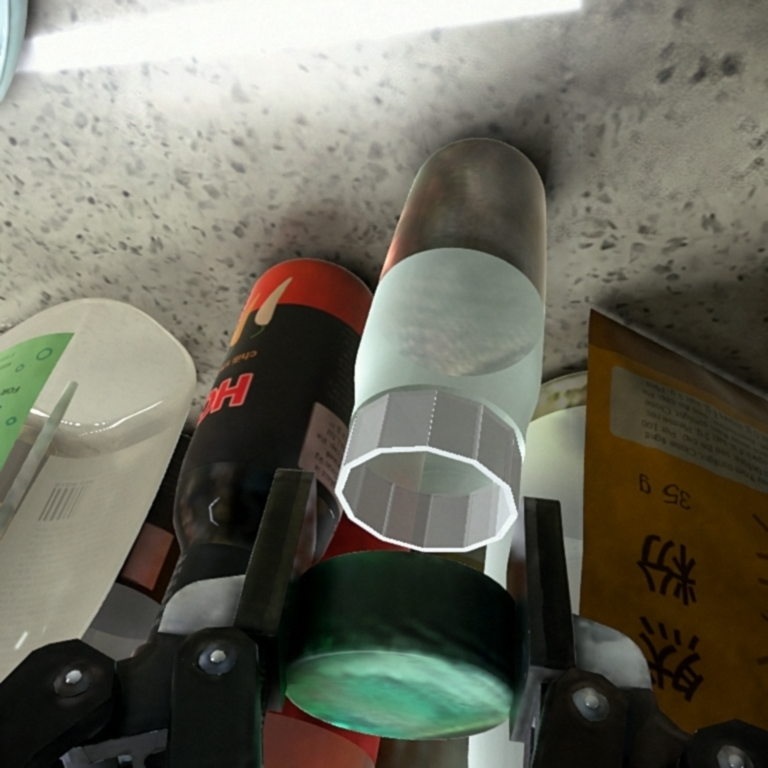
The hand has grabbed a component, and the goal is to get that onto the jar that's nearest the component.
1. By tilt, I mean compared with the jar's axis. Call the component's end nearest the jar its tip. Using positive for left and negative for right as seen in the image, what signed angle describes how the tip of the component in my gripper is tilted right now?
4°
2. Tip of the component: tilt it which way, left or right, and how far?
4° to the right
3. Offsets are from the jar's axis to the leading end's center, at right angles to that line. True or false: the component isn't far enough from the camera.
False
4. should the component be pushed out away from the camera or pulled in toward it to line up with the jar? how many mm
pulled in toward the camera, 4 mm
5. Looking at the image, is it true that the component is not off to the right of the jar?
Yes
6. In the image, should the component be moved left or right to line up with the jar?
Right
